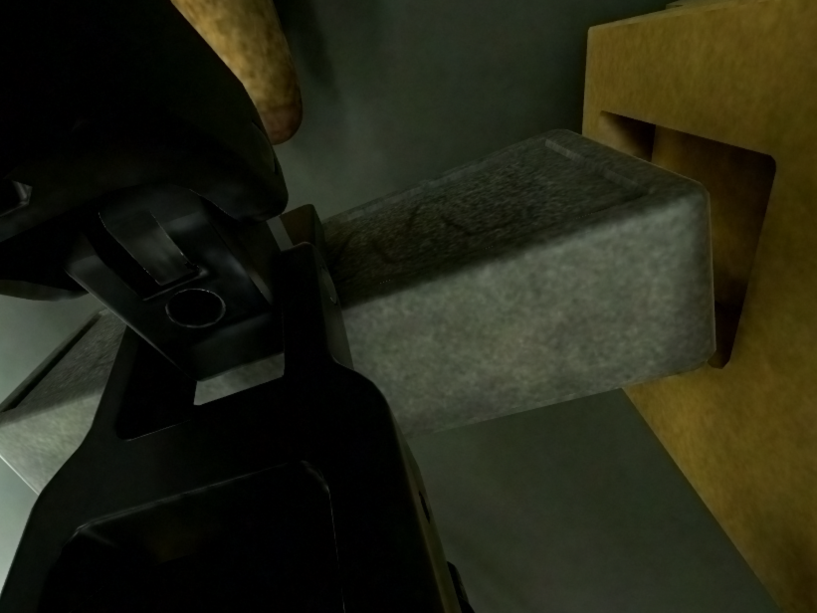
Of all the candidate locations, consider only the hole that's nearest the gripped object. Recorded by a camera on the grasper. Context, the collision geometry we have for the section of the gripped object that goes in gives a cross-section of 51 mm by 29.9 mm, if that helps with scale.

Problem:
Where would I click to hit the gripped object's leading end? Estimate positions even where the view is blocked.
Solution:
(629, 223)

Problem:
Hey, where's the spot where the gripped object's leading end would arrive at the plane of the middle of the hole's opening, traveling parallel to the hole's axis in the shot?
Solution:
(667, 218)

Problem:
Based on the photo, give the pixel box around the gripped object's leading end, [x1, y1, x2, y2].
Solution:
[563, 124, 725, 365]

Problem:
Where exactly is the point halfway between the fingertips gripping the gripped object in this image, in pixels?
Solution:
(304, 305)

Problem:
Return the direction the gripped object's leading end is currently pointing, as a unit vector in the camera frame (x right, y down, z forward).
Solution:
[0.91, -0.31, -0.28]

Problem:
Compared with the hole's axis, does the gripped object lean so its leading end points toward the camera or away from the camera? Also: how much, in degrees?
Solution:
toward, 2°

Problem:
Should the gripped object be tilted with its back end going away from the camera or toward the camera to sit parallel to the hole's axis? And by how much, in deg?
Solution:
toward, 2°

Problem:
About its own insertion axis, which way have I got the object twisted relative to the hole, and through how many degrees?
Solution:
Clockwise, through 2 degrees.

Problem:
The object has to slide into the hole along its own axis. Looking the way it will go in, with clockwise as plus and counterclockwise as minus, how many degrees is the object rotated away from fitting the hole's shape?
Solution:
+2°

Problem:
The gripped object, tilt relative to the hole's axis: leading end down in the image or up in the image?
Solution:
up

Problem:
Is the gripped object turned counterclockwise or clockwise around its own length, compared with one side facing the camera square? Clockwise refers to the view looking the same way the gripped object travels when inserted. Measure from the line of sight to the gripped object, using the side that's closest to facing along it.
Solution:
clockwise

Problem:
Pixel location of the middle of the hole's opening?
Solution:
(650, 220)

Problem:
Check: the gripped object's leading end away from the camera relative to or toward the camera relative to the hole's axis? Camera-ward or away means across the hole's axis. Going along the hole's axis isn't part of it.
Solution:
toward

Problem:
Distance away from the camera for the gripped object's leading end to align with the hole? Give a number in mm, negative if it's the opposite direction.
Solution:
5.9

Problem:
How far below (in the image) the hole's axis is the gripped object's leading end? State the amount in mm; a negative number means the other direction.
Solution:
0.0
